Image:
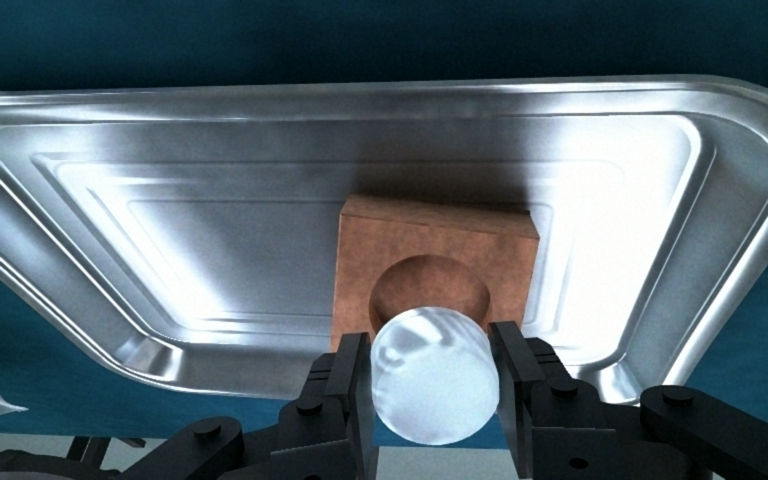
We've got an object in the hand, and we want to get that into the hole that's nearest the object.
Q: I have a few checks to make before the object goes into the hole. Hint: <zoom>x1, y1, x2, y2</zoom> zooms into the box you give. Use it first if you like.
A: <zoom>330, 210, 580, 460</zoom>
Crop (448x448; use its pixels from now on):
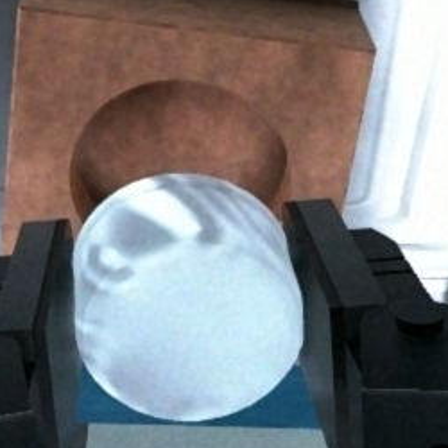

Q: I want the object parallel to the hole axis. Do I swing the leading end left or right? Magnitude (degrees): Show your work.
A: Leading end at [180, 265]
10 mm back along its center line: [184, 306]
If it were straight, that would be at [179, 304]
The difference has a component of 5.0 px right
At about 7.18 px/mm, that's 5.0 / 7.18 = 0.7 mm
Its tail end leans asin(0.7 / 10) = 4° that way, so its leading end points left
Answer: right, 4 degrees

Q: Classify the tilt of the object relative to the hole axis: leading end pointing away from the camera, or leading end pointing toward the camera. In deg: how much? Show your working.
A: If it were straight, the object would be seen about 32° from end-on
It's seen about 34° from end-on
Its tail end leans 34 - 32 = 2° away from the camera, so its leading end points toward the camera
Answer: toward, 2 degrees

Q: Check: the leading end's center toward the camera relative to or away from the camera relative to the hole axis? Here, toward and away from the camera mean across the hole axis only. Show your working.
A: Leading end at [180, 265], hole at [179, 181]
Gap along the axis ≈ 19.9 mm
Pushed straight in, it lands at [182, 200]
Its miss has a component of 18.3 px away from the camera
Scale that way ≈ 5.35 px/mm
Offset = 18.3 / 5.35 = 3.4 mm
Answer: away
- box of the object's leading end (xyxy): [72, 170, 289, 352]
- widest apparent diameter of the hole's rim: 223 px
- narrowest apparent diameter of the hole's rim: 196 px
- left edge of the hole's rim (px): [68, 176]
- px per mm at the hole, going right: 6.1
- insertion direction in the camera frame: [0.09, -0.36, 0.93]
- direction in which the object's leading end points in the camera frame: [0.02, -0.38, 0.92]
